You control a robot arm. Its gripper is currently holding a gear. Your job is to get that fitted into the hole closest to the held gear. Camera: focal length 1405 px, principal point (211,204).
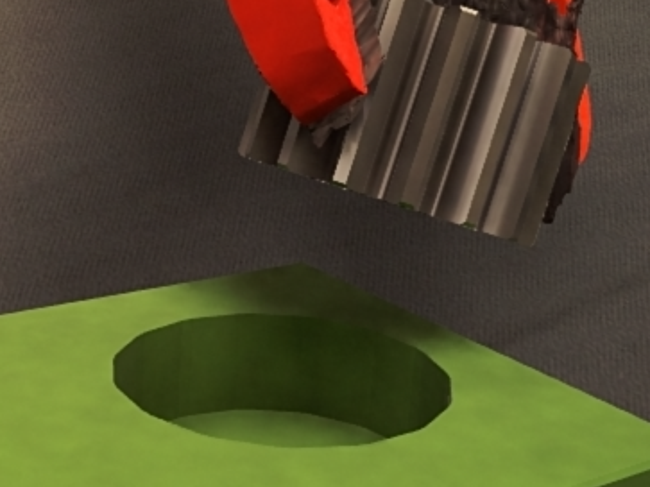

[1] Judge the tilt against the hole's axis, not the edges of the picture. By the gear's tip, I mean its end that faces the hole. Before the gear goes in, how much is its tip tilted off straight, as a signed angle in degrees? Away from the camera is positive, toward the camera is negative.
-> -15°
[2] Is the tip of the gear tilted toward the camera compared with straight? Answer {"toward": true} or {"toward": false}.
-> {"toward": true}
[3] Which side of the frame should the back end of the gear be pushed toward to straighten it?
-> Left
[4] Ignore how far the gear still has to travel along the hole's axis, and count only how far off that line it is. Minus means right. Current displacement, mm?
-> -12 mm
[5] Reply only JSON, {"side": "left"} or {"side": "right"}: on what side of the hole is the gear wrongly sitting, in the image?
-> {"side": "right"}
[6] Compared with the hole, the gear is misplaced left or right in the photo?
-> Right
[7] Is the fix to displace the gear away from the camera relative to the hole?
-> No
